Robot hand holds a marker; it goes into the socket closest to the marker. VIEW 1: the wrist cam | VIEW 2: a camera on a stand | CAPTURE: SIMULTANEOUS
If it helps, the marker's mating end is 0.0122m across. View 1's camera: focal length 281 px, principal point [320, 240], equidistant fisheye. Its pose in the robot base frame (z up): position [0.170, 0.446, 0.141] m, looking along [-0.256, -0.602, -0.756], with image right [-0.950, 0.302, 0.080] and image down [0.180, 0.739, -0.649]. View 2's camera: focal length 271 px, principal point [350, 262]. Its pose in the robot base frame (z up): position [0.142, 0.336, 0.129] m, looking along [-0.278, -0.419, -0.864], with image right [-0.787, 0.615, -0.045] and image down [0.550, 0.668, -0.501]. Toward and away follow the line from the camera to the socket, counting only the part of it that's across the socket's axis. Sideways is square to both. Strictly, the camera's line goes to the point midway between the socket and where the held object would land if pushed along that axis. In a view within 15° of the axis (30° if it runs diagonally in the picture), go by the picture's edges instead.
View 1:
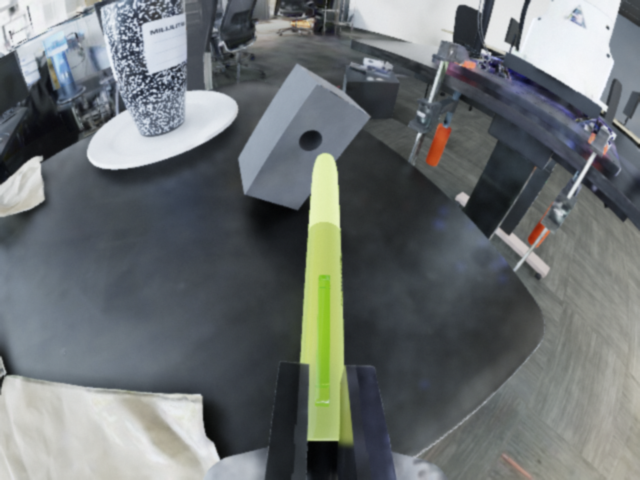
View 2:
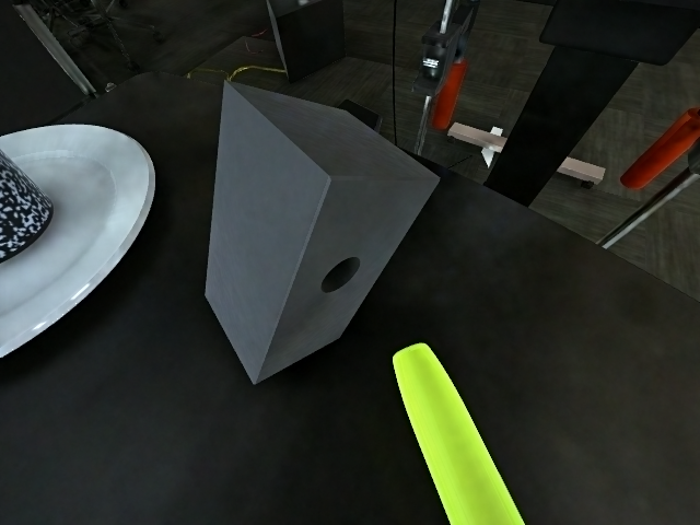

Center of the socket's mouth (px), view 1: [310, 140]
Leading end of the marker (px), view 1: [325, 159]
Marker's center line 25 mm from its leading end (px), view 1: [324, 189]
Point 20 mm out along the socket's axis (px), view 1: [320, 158]
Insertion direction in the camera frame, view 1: [-0.30, -0.74, 0.60]
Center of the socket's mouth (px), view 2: [341, 275]
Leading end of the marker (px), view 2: [408, 349]
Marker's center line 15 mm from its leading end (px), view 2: [438, 417]
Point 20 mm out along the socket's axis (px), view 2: [386, 326]
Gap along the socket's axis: 28.2 mm
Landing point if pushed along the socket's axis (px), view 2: [338, 269]
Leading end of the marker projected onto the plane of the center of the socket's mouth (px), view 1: [310, 134]
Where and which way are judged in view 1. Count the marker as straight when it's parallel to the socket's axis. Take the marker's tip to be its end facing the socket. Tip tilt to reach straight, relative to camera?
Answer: 9.2° toward the camera.
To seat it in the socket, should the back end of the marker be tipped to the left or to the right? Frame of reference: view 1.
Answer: right
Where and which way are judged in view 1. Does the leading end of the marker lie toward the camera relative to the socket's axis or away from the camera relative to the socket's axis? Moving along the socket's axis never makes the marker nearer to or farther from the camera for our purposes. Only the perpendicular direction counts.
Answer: Toward
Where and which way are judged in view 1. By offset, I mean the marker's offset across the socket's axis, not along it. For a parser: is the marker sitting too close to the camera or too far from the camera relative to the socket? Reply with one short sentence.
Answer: It is too close to the camera.
